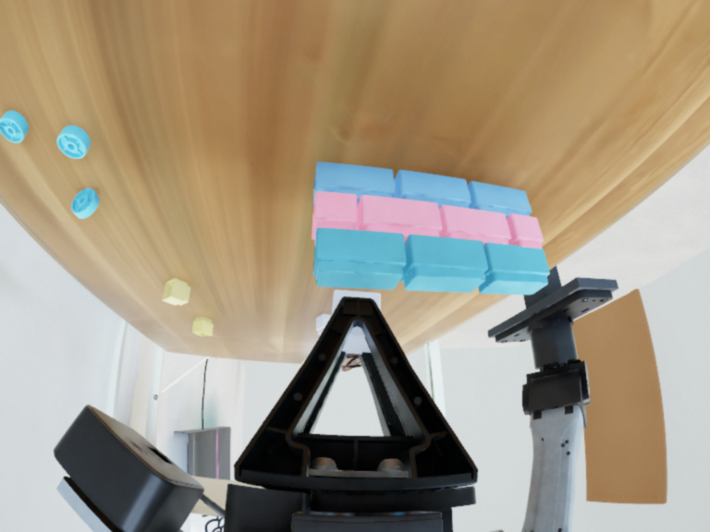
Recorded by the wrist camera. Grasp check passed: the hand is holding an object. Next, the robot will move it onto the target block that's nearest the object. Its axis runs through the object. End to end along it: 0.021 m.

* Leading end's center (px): (355, 303)
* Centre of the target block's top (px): (358, 281)
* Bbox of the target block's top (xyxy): [315, 270, 404, 290]
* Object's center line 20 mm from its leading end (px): (353, 343)
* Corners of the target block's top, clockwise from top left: (317, 270), (404, 274), (394, 290), (315, 286)
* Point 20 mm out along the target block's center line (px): (359, 324)
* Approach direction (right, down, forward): [-0.02, -0.90, 0.44]
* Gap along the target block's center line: 9.2 mm
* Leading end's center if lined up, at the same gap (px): (359, 300)
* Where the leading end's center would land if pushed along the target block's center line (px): (355, 284)

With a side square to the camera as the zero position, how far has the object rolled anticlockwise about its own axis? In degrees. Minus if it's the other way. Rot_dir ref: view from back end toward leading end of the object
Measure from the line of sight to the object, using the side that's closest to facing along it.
-3.9

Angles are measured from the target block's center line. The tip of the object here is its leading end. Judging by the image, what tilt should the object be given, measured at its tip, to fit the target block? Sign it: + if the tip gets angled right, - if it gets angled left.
-2.6°

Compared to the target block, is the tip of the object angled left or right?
Right.

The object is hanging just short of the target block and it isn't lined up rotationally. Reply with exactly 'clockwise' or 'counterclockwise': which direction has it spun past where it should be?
counterclockwise

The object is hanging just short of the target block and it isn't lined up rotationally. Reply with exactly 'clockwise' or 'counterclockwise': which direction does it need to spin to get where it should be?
clockwise

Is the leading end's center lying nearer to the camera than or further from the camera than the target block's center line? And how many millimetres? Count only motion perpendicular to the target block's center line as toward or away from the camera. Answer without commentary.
Further, 4.1 mm

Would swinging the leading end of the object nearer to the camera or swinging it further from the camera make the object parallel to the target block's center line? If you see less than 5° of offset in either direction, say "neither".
Nearer

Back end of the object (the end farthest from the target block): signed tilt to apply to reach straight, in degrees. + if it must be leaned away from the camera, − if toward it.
14.0°
